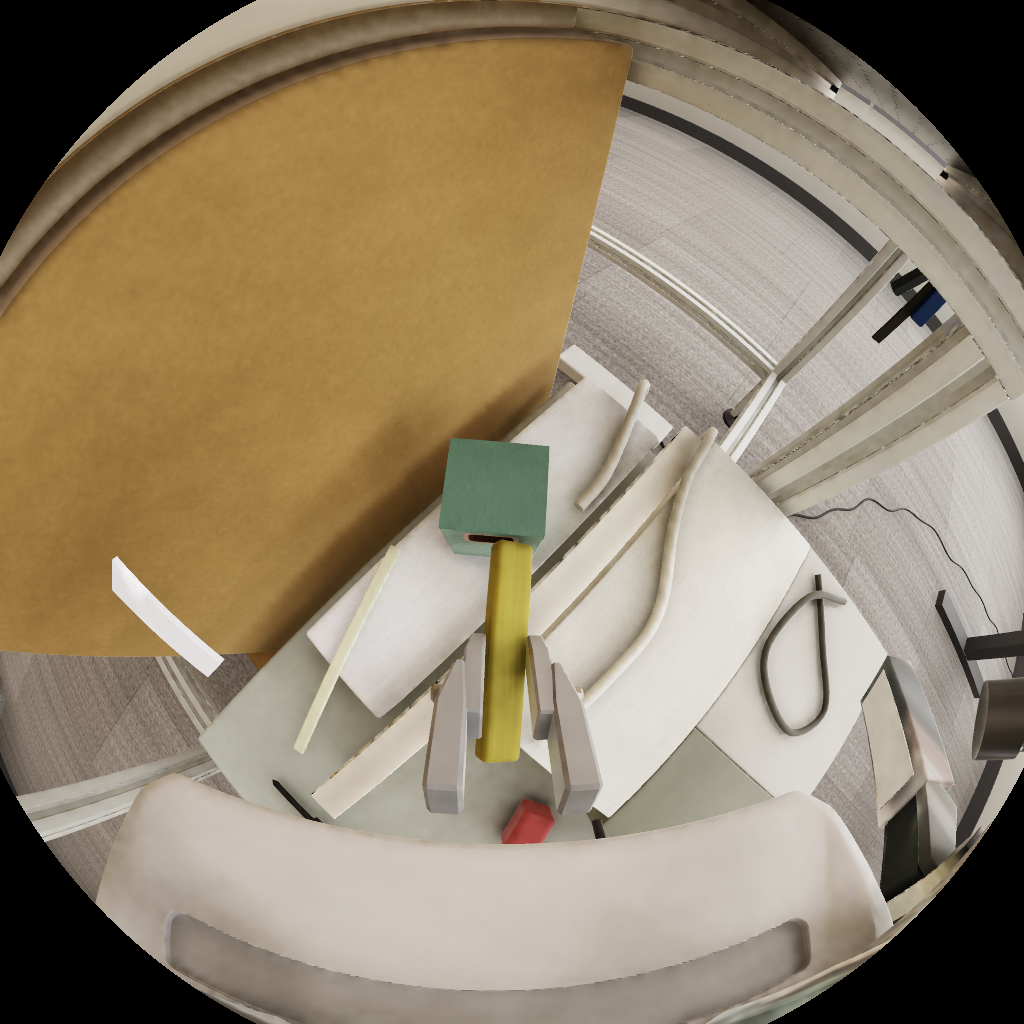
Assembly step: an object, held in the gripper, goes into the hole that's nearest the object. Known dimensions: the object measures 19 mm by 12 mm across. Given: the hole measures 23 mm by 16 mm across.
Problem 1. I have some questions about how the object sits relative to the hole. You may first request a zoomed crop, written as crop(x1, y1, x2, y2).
crop(390, 470, 620, 700)
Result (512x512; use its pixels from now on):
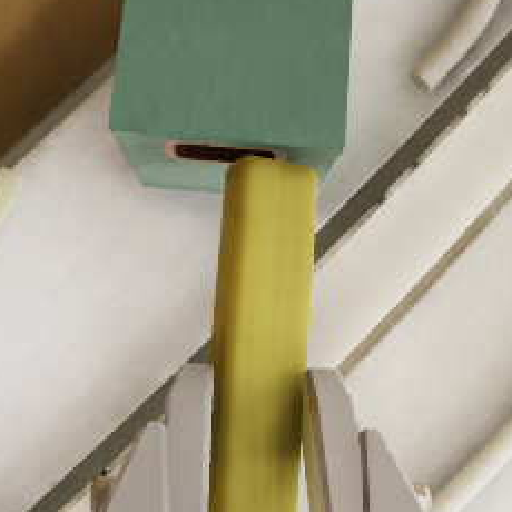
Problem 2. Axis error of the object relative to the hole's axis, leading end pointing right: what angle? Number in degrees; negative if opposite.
-0.2
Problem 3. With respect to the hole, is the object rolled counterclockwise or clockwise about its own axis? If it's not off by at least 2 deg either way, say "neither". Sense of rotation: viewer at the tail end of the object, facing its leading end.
Clockwise
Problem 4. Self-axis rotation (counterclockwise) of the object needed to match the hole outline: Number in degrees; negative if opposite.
22.8
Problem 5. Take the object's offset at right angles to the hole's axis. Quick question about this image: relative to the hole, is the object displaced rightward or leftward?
It's displaced rightward.
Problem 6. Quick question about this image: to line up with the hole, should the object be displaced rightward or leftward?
It should be displaced leftward.
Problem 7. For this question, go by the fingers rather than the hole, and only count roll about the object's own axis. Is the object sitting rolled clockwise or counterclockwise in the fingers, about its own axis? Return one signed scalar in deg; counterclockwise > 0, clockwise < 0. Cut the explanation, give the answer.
-21.3
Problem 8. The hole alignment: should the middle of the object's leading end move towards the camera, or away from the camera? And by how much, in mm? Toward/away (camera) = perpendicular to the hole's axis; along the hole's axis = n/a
Unclear from this view: probably between 2.0 mm towards and 8.0 mm away. I'd look again from closer, or from another side.
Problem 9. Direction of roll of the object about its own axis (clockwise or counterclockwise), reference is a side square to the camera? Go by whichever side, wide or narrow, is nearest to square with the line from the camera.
Clockwise
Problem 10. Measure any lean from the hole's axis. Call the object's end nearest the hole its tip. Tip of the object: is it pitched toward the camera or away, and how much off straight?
Away, 4.8°
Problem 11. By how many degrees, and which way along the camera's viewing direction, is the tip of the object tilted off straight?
4.8° away from the camera
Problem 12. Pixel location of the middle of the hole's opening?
(224, 154)
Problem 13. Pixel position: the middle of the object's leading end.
(272, 164)
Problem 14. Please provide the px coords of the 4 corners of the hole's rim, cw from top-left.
(171, 142), (277, 151), (273, 166), (175, 157)
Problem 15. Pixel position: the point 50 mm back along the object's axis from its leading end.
(255, 392)
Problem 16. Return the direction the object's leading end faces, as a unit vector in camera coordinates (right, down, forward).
[0.07, -0.93, 0.36]
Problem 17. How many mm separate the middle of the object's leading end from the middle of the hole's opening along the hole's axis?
2.0 mm
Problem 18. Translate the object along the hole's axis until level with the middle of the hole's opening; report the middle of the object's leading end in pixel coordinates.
(273, 155)
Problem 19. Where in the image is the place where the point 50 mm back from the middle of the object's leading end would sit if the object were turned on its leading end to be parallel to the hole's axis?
(254, 392)
